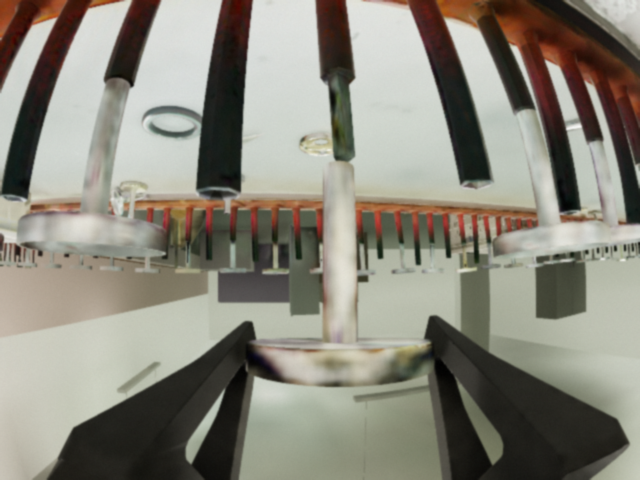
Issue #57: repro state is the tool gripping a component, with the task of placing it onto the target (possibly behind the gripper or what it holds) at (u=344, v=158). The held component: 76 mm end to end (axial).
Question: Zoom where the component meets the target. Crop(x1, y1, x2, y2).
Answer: crop(280, 130, 400, 250)
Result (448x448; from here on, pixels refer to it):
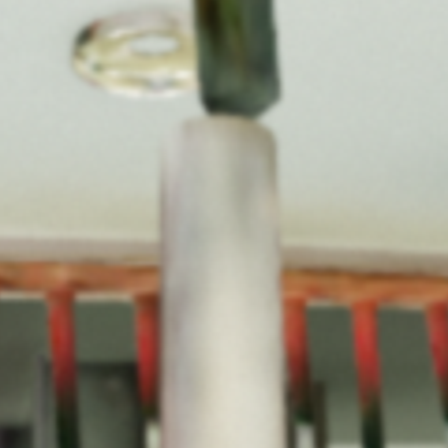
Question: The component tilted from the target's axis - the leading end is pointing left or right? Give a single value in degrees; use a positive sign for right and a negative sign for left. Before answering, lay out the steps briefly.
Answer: Leading end at (217, 143)
30 mm back along its center line: (222, 414)
If it were straight, that would be at (225, 422)
The difference has a component of 2.5 px left
At about 9.99 px/mm, that's 2.5 / 9.99 = 0.3 mm
Its tail end leans asin(0.3 / 30) = 1° that way, so its leading end points right
Final answer: 1
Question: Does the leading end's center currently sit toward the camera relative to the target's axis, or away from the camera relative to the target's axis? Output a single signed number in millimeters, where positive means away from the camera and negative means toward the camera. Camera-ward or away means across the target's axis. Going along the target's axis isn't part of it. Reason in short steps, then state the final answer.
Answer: Leading end at (217, 143), target at (240, 107)
Gap along the axis ≈ 4.7 mm
Pushed straight on, it lands at (216, 102)
Its miss has a component of 5.8 px toward the camera
Scale that way ≈ 3.38 px/mm
Offset = 5.8 / 3.38 = 1.7 mm
Final answer: -1.7
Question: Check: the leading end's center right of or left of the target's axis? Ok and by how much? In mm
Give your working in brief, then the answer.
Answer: Leading end at (217, 143), target at (240, 107)
Gap along the axis ≈ 4.7 mm
Pushed straight on, it lands at (216, 102)
Its miss has a component of 23.7 px left
Scale that way ≈ 9.21 px/mm
Offset = 23.7 / 9.21 = 2.6 mm
Final answer: left, 2.6 mm
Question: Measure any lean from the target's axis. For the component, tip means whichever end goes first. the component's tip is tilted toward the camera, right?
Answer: no
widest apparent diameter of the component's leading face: 115 px
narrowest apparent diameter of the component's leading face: 54 px
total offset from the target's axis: 3.1 mm
